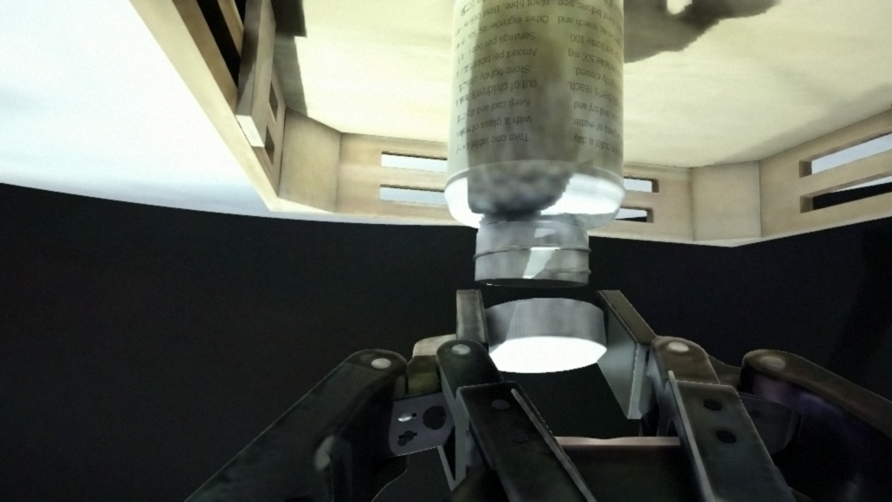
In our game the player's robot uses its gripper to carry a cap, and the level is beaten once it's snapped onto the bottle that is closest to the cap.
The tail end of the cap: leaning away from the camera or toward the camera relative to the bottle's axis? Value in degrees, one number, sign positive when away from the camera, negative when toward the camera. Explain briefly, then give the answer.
If it were straight, the cap would be seen about 89° from end-on
It's seen about 72° from end-on
Its tail end leans 89 - 72 = 17° toward the camera, so its leading end points away from the camera
So: -17
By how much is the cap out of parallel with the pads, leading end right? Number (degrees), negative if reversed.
0
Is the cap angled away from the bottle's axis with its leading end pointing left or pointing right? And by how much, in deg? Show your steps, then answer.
Leading end at [537, 321]
10 mm back along its center line: [540, 352]
If it were straight, that would be at [536, 354]
The difference has a component of 3.1 px right
At about 3.35 px/mm, that's 3.1 / 3.35 = 0.9 mm
Its tail end leans asin(0.9 / 10) = 5° that way, so its leading end points left
So: 5° left
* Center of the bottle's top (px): [530, 283]
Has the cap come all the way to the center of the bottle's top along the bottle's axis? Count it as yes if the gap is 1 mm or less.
No
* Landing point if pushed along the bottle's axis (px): [538, 283]
